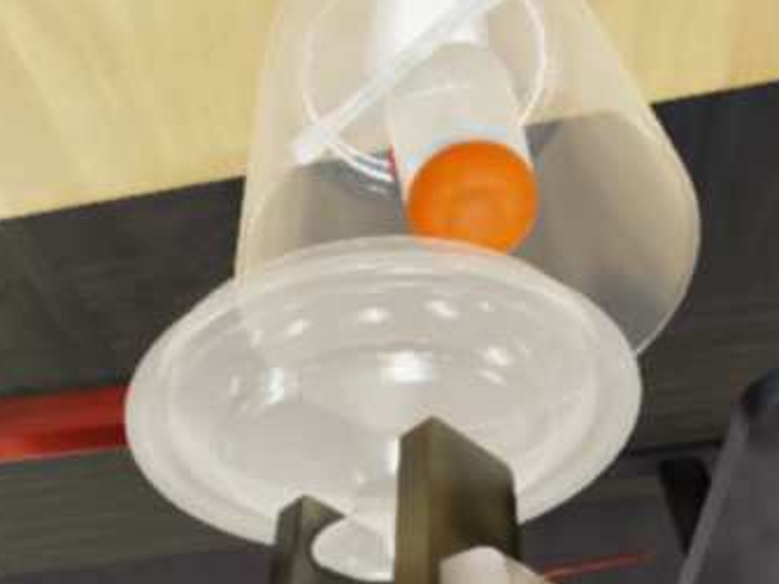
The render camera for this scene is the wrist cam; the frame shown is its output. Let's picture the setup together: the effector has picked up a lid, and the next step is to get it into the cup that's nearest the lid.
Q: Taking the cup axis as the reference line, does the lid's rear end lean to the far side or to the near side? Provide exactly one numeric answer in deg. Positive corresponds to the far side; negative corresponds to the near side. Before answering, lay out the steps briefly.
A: If it were straight, the lid would be seen about 50° from end-on
It's seen about 54° from end-on
Its rear end leans 54 - 50 = 4° to the far side, so its leading end points to the near side
Answer: 4
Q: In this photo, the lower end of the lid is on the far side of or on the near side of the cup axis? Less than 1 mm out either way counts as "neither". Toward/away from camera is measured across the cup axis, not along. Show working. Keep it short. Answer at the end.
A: Leading end at (379, 396), cup at (464, 293)
Gap along the axis ≈ 15.8 mm
Pushed straight in, it lands at (375, 337)
Its miss has a component of 31.6 px to the far side
Scale that way ≈ 3.54 px/mm
Offset = 31.6 / 3.54 = 8.9 mm
Answer: far side
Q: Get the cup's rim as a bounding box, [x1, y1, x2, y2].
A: [244, 86, 691, 427]
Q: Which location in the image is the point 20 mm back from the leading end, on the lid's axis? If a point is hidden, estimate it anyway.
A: (387, 485)
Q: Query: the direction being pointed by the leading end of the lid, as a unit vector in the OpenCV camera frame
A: [-0.05, -0.81, 0.58]
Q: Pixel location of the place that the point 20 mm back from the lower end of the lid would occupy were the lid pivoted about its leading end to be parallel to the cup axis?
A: (386, 481)
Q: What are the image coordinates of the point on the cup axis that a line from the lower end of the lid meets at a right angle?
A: (475, 352)
